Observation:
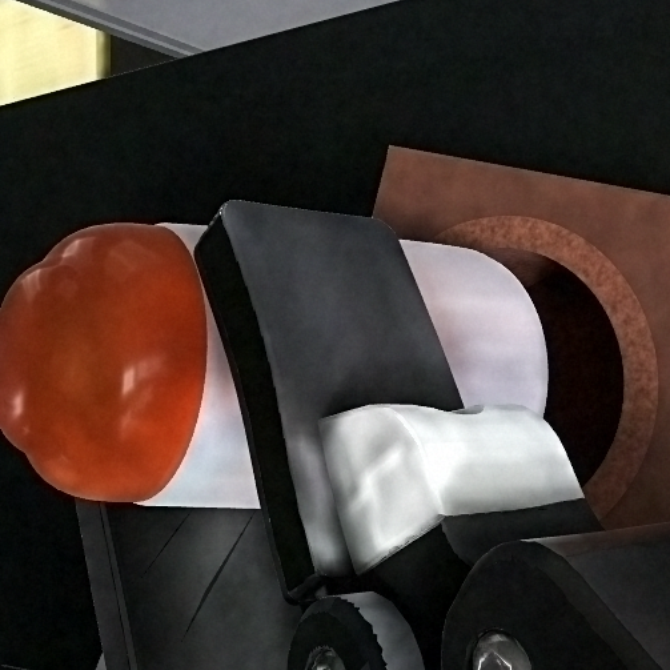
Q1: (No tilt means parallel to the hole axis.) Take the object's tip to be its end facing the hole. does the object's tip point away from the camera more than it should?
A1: no
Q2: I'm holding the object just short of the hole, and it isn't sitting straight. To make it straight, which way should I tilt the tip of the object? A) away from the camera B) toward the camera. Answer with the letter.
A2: A
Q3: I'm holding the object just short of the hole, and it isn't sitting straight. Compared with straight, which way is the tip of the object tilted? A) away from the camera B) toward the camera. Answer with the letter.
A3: B
